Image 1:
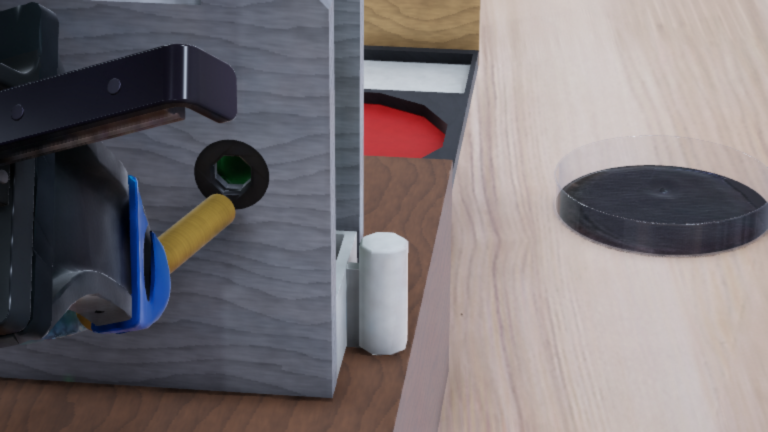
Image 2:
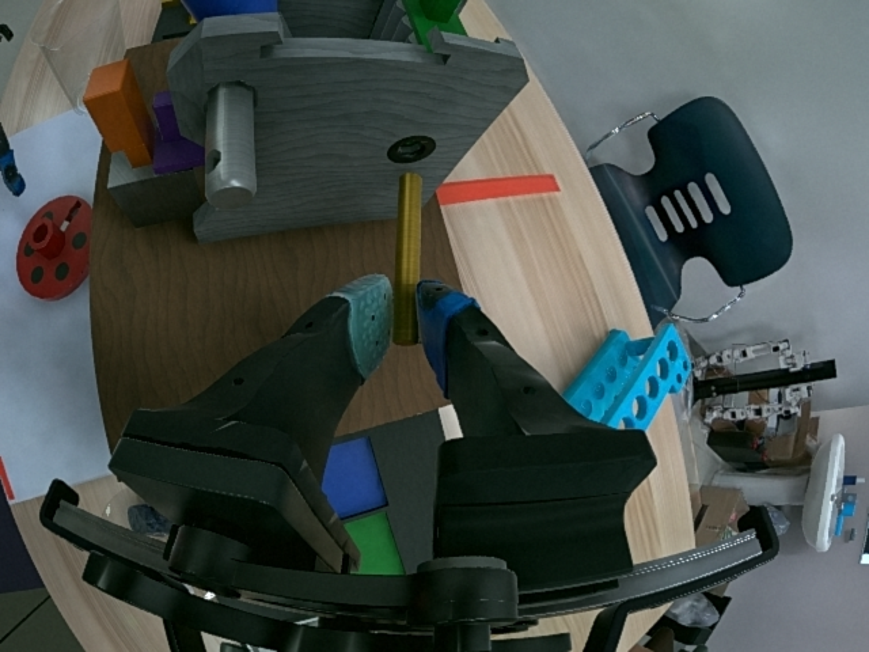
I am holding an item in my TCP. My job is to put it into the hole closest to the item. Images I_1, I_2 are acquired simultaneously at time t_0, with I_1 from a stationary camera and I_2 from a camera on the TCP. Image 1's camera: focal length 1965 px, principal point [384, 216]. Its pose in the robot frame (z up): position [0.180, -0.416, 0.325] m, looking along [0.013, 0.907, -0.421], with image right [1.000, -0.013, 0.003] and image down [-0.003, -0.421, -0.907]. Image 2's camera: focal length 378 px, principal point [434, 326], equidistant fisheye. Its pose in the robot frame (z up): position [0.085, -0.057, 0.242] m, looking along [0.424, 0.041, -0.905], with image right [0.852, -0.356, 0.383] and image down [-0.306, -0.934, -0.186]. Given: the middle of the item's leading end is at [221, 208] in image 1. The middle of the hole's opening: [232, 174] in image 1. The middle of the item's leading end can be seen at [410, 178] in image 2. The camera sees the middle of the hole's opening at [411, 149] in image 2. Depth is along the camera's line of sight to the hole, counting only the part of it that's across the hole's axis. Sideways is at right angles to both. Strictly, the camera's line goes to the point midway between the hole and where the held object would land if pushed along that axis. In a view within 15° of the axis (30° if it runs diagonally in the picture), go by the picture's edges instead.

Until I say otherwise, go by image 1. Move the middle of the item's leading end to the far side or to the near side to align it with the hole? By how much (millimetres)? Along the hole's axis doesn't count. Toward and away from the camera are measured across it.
Near side, 4.5 mm
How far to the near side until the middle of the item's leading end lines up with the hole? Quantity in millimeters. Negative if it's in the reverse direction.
4.5
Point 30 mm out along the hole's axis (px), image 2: [430, 224]
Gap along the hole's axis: 9.3 mm
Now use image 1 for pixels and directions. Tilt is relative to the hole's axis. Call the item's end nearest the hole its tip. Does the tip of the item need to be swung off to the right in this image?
No.
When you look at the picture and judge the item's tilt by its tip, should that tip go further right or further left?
The tip should go further left.
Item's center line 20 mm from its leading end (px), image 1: [180, 242]
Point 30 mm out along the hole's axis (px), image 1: [204, 229]
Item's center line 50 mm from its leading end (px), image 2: [406, 313]
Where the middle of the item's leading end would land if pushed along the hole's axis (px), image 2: [405, 156]
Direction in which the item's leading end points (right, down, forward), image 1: [0.38, -0.37, 0.84]
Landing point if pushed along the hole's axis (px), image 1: [229, 192]
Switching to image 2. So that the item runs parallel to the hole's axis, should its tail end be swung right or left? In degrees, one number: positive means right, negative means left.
12
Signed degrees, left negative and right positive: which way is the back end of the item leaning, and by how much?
-12°
